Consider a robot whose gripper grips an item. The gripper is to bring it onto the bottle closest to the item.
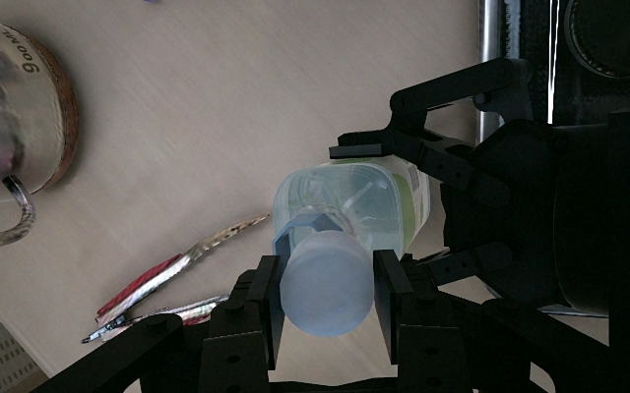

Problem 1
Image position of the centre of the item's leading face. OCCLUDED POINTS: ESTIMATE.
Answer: x=330, y=271
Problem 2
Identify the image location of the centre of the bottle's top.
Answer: x=302, y=254
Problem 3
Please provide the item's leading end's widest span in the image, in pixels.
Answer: 87
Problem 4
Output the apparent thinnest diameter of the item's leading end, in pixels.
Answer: 81
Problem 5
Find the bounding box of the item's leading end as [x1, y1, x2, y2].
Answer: [287, 230, 373, 311]
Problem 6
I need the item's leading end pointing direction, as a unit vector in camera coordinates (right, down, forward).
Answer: [0.01, -0.21, 0.98]
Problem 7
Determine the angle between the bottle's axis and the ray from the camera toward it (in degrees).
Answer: 26
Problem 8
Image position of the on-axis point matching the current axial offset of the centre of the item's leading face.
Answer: x=295, y=261
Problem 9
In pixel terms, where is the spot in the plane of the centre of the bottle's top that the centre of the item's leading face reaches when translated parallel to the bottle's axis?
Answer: x=336, y=263
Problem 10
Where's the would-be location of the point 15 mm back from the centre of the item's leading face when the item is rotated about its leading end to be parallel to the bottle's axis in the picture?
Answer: x=318, y=286
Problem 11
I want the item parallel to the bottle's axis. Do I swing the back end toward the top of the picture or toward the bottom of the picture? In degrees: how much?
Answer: 0°
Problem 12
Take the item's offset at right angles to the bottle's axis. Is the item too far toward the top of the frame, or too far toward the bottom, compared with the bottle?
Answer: Too far toward the bottom
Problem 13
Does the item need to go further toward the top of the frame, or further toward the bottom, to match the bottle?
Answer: Further toward the top
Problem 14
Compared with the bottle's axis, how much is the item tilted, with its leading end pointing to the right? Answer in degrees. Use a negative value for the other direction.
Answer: -16
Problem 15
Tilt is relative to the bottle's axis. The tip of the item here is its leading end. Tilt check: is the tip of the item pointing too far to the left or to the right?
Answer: left
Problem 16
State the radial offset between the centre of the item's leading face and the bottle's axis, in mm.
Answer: 13.8
